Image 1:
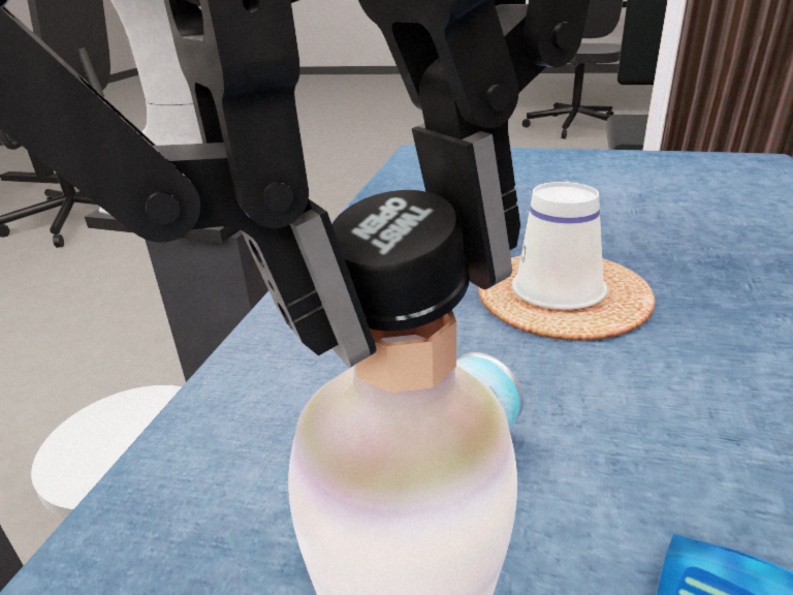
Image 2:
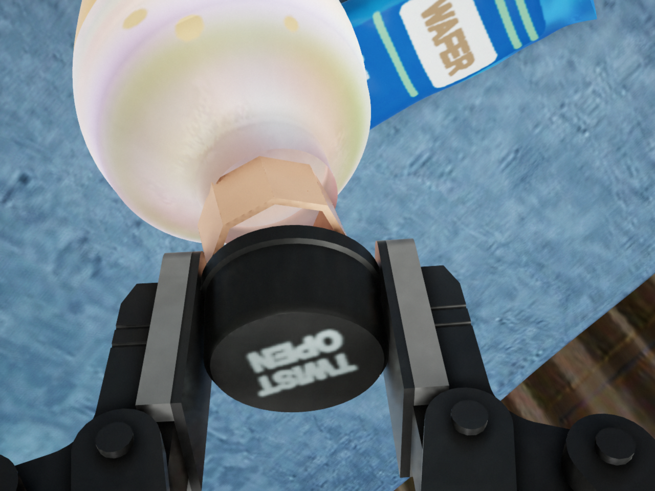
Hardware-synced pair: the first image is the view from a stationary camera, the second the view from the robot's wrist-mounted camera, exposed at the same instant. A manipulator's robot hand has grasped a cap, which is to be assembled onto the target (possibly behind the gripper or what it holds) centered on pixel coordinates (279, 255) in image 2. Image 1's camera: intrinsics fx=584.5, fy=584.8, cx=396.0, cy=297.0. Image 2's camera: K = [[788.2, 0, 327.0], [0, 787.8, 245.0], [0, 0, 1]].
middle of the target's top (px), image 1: [402, 315]
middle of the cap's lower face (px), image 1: [401, 283]
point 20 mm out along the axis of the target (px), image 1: [398, 242]
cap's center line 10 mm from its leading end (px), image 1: [394, 250]
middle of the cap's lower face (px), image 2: [291, 288]
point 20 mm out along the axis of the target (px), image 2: [304, 329]
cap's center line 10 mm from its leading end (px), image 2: [293, 332]
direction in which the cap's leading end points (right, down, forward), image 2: [-0.06, -0.73, 0.68]
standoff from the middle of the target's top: 9.3 mm
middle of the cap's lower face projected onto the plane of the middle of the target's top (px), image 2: [280, 255]
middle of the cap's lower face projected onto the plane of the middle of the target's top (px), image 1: [403, 315]
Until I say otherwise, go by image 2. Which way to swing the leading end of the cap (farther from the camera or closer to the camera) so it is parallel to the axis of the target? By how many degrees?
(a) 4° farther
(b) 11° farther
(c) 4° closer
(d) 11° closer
a
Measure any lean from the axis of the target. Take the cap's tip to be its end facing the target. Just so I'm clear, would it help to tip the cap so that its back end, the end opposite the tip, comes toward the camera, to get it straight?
Yes
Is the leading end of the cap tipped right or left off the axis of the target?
right
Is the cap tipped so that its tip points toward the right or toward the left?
Its tip points toward the right.
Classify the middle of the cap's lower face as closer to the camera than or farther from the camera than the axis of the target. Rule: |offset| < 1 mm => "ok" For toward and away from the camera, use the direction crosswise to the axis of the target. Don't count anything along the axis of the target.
ok
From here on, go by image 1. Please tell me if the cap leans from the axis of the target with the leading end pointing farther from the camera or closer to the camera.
farther
